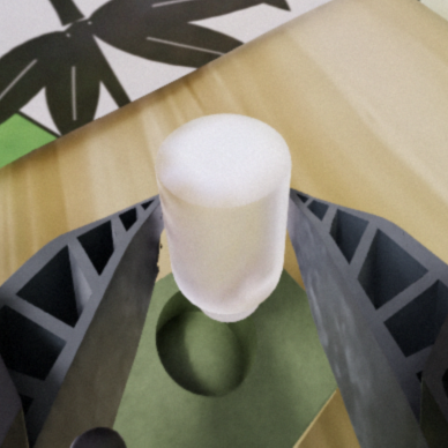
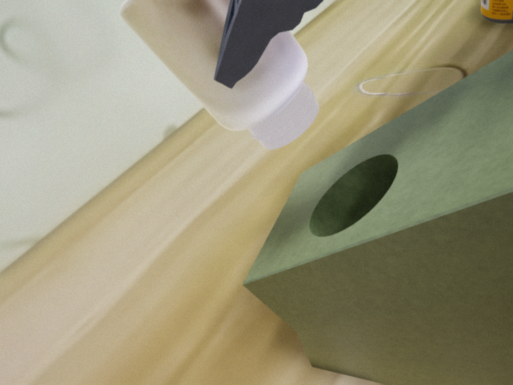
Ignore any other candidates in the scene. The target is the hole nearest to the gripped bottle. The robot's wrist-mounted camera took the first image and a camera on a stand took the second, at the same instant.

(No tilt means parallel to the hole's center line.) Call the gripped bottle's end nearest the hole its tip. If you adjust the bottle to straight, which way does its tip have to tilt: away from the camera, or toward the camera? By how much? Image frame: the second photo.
Toward the camera, 15 degrees
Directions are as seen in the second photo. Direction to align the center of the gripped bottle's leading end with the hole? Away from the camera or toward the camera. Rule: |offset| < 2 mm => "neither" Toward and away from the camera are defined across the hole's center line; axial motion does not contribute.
neither
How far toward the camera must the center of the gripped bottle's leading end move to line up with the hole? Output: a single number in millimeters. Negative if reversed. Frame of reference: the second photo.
0.3
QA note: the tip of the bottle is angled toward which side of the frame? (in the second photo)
Left
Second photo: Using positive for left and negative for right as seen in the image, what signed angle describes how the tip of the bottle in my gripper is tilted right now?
4°
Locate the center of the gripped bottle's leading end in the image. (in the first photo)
(228, 285)
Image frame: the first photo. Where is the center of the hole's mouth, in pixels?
(207, 333)
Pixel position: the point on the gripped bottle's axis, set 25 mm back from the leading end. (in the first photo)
(226, 234)
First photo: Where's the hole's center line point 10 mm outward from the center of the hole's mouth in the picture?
(213, 318)
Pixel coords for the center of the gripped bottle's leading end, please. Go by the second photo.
(289, 123)
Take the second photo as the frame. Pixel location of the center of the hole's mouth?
(350, 194)
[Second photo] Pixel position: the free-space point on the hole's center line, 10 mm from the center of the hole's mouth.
(331, 174)
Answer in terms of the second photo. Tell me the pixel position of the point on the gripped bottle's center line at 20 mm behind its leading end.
(250, 75)
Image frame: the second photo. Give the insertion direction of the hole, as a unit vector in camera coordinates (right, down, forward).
[0.70, 0.67, 0.24]
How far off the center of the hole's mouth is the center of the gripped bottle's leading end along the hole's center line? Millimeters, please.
31.7 mm
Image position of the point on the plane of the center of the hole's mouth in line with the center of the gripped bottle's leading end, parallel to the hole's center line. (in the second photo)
(354, 191)
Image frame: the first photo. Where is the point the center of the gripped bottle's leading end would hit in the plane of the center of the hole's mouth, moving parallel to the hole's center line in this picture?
(207, 338)
